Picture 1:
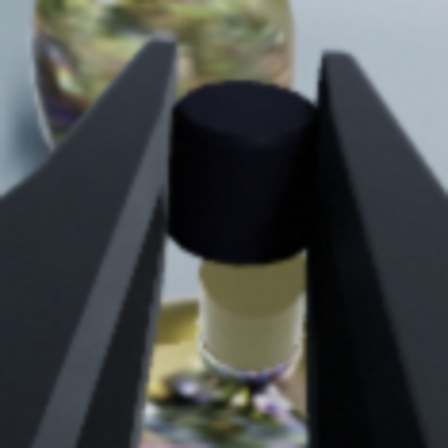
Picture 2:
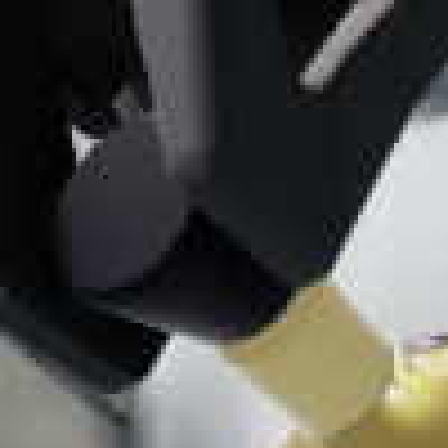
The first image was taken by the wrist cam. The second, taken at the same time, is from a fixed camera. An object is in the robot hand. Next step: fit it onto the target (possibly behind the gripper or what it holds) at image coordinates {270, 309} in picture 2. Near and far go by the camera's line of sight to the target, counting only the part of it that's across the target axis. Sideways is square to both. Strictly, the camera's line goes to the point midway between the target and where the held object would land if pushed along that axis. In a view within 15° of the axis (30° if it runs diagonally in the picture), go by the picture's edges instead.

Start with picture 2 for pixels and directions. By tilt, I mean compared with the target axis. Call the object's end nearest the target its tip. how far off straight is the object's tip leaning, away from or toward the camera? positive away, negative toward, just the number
+21°

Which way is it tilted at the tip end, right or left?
right

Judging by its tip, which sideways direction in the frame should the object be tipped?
Left

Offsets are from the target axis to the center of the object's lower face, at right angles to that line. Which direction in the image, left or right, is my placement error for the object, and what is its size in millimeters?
Right, 1.2 mm

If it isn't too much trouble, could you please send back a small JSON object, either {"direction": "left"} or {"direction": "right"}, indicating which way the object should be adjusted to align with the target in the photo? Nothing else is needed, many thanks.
{"direction": "left"}

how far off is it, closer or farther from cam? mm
closer, 1.2 mm

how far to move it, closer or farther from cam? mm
farther, 1.2 mm
